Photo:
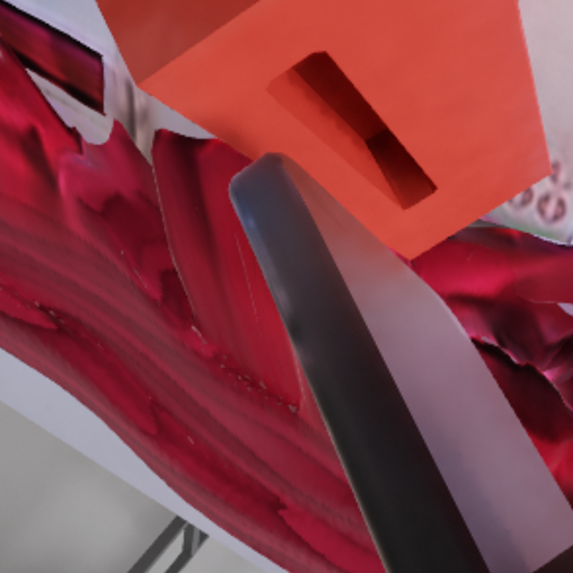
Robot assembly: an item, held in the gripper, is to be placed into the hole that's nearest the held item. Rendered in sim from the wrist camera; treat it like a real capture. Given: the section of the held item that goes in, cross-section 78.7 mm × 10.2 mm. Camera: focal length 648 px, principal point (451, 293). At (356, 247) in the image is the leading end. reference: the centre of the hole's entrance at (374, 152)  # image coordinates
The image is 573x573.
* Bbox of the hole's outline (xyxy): [260, 46, 439, 211]
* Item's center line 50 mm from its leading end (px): (469, 451)
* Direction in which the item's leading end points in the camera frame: [-0.46, -0.73, 0.51]
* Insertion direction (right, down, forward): [-0.48, -0.85, 0.22]
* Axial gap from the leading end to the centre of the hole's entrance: 18 mm
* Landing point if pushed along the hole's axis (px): (318, 176)

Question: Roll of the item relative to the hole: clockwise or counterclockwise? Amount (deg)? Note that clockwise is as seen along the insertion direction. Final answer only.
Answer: Counterclockwise, 1°

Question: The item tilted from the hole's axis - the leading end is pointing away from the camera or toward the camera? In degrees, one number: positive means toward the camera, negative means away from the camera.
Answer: -18

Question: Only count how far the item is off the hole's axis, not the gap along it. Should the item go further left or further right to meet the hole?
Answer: right

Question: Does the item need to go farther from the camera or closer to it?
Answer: Farther from the camera, by 2 mm.

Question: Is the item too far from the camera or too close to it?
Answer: Too close to the camera, by 2 mm.
